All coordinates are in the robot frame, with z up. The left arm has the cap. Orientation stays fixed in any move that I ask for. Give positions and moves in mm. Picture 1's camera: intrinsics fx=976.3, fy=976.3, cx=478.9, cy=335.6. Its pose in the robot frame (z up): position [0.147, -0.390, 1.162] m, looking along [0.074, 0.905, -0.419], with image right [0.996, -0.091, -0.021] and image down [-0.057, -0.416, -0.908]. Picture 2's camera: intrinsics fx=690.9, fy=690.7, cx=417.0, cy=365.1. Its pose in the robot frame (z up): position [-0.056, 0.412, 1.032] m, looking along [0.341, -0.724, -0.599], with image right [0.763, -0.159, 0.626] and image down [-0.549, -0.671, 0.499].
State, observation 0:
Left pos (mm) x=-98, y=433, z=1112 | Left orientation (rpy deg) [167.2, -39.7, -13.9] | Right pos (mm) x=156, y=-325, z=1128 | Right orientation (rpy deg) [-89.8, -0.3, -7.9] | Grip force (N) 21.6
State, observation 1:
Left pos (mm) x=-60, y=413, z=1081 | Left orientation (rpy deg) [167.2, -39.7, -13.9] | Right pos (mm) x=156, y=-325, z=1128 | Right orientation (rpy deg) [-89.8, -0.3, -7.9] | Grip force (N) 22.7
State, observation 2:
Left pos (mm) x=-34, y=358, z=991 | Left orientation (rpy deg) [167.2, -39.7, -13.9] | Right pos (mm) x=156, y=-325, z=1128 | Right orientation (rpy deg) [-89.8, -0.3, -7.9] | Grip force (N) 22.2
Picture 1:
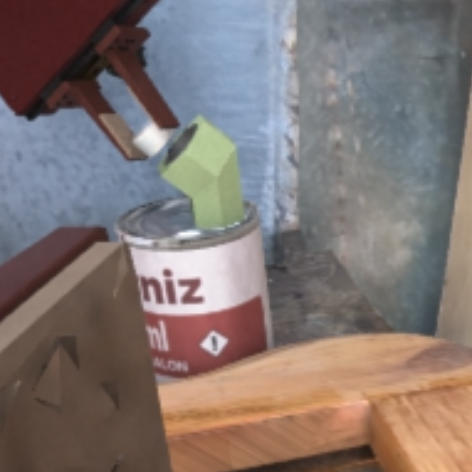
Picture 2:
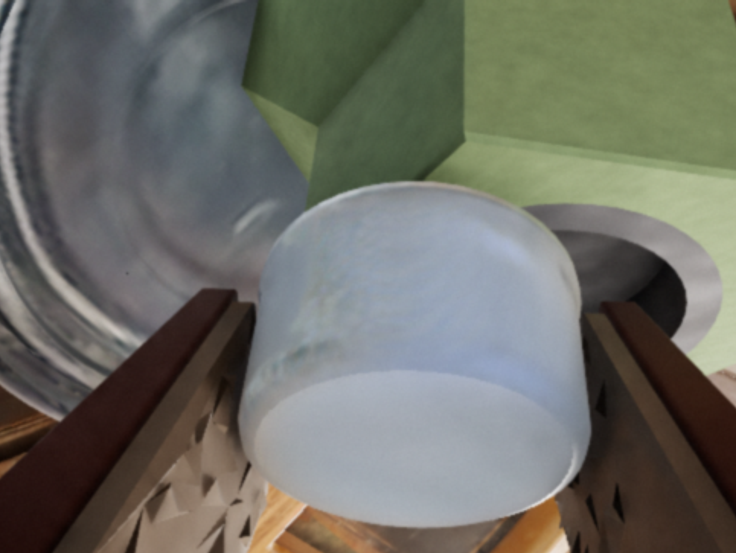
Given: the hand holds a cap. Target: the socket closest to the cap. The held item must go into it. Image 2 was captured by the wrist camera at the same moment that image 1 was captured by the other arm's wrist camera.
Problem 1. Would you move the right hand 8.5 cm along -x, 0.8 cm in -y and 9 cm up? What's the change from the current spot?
x=-85, y=-8, z=90
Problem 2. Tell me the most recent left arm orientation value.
[167.2, -39.7, -13.9]
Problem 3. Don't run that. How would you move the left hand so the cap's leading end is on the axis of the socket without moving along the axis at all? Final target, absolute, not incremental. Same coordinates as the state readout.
x=-23, y=344, z=997
